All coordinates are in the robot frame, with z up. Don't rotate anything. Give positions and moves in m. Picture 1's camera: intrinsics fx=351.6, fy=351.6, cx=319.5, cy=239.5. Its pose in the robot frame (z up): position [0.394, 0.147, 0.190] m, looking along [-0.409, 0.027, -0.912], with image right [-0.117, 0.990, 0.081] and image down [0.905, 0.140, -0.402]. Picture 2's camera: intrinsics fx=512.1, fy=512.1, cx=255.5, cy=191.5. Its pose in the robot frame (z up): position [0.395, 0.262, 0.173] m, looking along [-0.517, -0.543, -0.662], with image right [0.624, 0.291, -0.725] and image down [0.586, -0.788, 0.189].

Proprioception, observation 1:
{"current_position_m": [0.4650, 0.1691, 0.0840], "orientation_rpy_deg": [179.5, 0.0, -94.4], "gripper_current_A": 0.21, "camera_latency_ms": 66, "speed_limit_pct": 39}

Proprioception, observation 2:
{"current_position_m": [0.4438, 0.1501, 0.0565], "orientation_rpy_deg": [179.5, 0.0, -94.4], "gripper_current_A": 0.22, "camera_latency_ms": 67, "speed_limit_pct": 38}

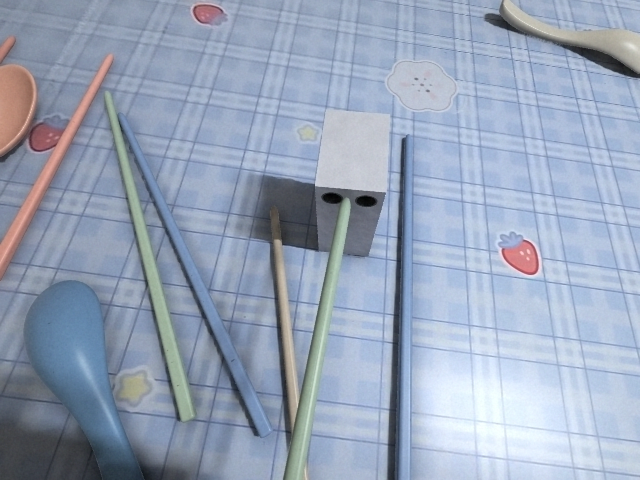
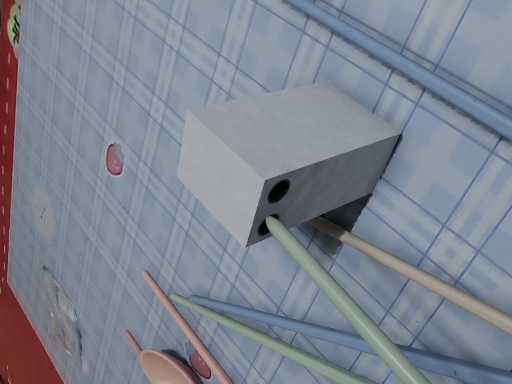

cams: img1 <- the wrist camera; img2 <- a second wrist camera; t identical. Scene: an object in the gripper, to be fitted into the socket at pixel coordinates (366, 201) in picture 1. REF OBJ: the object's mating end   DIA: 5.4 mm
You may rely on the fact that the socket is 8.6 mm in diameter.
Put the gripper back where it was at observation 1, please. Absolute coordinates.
[0.4650, 0.1691, 0.0840]
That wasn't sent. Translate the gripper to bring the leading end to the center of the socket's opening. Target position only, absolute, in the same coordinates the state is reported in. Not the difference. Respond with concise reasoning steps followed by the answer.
Now at [0.4438, 0.1501, 0.0565]
Move by [-0.0015, 0.0093, -0.0032]
x: 0.4438 - 0.0015 = 0.4423
y: 0.1501 + 0.0093 = 0.1594
z: 0.0565 - 0.0032 = 0.0533
So: [0.4423, 0.1594, 0.0533]
